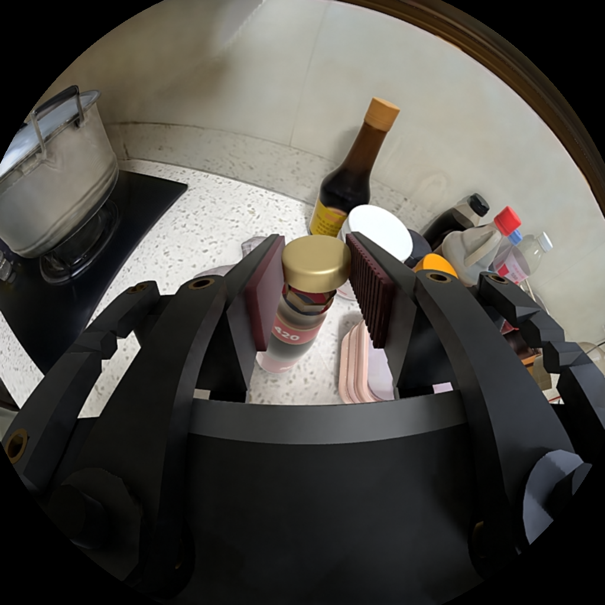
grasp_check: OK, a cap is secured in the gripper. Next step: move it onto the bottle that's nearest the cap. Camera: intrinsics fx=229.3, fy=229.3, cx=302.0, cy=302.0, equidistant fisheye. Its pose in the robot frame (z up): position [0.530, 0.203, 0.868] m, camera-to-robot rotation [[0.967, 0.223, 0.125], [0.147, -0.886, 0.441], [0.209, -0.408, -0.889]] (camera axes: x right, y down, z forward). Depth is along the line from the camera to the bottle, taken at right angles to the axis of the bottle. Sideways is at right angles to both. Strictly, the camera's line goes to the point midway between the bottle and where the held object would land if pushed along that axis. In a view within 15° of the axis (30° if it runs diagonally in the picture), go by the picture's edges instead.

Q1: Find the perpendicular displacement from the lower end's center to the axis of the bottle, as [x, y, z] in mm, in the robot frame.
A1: [0.5, -1.8, 0.0]
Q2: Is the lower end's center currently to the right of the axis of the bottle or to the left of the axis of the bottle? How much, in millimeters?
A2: 0.9 mm left
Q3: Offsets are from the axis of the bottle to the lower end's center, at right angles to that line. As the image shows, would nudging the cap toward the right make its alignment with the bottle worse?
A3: No
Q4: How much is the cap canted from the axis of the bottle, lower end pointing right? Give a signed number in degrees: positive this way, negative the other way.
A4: 22
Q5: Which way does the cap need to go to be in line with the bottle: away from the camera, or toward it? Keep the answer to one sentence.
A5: It needs to go toward the camera.
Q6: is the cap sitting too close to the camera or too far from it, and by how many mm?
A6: too far from the camera, 1.6 mm
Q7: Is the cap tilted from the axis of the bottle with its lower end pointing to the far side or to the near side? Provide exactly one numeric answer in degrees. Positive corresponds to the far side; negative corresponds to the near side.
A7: -13
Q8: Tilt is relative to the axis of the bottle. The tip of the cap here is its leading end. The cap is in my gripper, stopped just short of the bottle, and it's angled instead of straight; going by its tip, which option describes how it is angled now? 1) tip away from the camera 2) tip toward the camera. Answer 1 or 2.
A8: 2
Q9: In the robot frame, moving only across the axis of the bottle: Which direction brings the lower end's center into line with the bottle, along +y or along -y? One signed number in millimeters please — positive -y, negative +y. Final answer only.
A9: 1.8
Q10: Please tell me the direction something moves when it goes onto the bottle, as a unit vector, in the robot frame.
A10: [0.00, 0.00, -1.00]
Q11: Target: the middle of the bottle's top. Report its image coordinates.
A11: [312, 282]
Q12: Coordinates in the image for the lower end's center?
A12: [316, 270]
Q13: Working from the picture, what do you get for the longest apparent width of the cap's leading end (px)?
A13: 67
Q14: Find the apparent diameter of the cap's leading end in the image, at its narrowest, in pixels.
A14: 41
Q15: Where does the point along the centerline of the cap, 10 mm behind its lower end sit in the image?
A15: [316, 254]
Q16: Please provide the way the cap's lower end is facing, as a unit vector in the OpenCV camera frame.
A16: [0.06, 0.70, 0.71]
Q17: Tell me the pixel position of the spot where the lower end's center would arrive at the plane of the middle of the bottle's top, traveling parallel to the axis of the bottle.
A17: [311, 279]
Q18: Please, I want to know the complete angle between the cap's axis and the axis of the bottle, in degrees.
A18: 25
